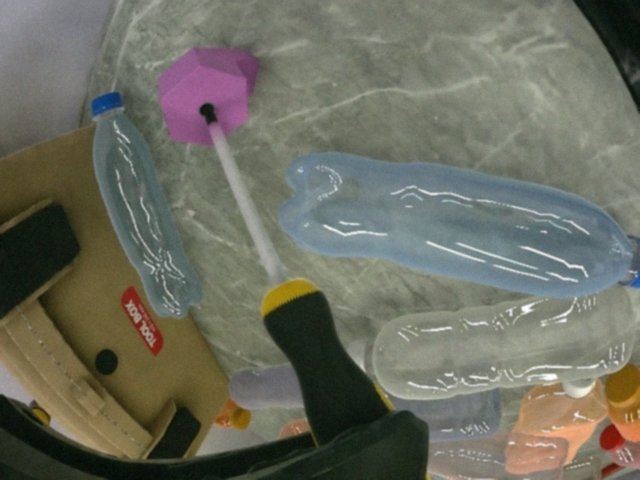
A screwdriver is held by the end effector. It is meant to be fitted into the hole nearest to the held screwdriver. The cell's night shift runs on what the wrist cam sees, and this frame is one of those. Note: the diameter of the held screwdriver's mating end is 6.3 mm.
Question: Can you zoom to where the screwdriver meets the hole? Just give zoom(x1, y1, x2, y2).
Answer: zoom(150, 60, 250, 160)
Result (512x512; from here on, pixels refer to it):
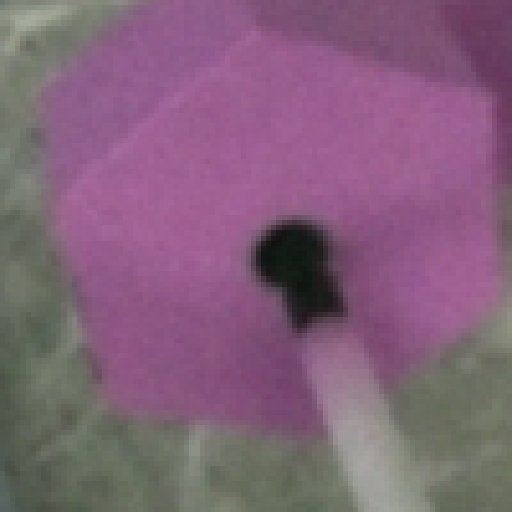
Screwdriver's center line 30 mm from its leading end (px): (376, 462)
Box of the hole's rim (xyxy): [255, 222, 326, 286]
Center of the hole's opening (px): (291, 254)

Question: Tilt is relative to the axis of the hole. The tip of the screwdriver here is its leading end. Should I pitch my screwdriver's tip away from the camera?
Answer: Yes.

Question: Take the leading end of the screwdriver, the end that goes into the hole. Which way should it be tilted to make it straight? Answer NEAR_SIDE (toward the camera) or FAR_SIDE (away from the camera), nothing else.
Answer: FAR_SIDE
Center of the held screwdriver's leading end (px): (300, 269)
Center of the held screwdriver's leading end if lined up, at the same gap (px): (291, 255)

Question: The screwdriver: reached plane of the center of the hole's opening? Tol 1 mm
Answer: Yes

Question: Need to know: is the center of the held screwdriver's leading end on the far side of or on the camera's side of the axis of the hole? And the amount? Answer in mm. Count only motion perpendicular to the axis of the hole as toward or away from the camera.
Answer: Far side, 2 mm

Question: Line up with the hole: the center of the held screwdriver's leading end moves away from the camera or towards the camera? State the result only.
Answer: Towards
